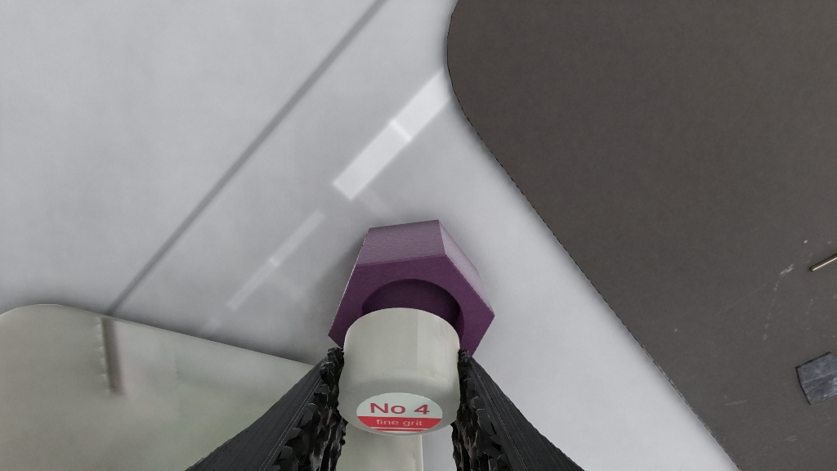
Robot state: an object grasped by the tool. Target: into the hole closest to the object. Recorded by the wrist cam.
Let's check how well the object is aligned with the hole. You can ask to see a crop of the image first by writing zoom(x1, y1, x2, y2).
zoom(220, 170, 490, 440)
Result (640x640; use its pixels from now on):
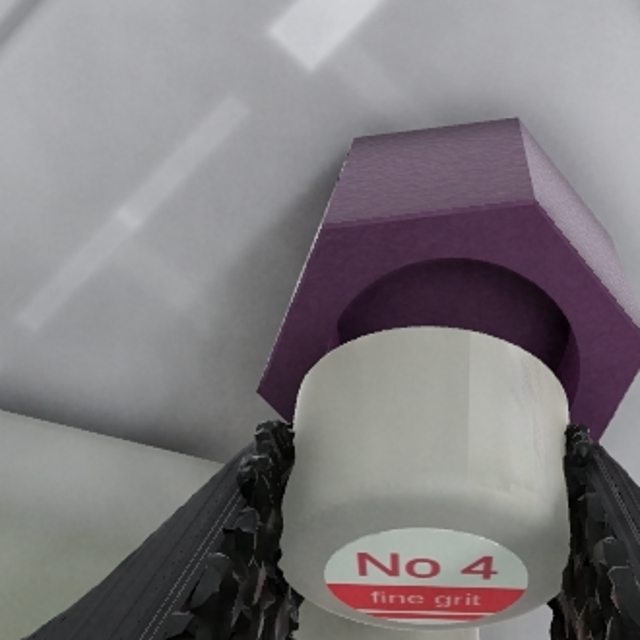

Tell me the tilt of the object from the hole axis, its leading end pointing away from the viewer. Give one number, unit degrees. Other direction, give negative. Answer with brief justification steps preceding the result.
Leading end at [433, 412]
10 mm back along its center line: [428, 495]
If it were straight, that would be at [430, 472]
The difference has a component of 26.6 px away from the viewer
At about 7.9 px/mm, that's 26.6 / 7.9 = 3.4 mm
Its rear end leans asin(3.4 / 10) = 20° that way, so its leading end points toward the viewer
Final answer: -20

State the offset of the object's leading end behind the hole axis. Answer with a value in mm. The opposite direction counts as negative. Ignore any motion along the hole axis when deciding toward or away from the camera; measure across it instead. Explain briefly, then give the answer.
Leading end at [433, 412], hole at [453, 372]
Gap along the axis ≈ 12.1 mm
Pushed straight in, it lands at [436, 352]
Its miss has a component of 18.9 px toward the viewer
Scale that way ≈ 6.8 px/mm
Offset = 18.9 / 6.8 = 2.8 mm
Final answer: -2.8

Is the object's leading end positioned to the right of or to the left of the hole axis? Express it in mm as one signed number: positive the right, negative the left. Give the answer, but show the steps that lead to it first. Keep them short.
Leading end at [433, 412], hole at [453, 372]
Gap along the axis ≈ 12.1 mm
Pushed straight in, it lands at [436, 352]
Its miss has a component of 17.8 px to the left
Scale that way ≈ 7.9 px/mm
Offset = 17.8 / 7.9 = 2.3 mm
Final answer: -2.3
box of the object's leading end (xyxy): [297, 325, 567, 483]
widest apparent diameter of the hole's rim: 254 px
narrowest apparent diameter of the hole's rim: 217 px
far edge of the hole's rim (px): [449, 476]
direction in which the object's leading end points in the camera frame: [0.01, -0.63, 0.77]
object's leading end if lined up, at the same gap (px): [452, 433]
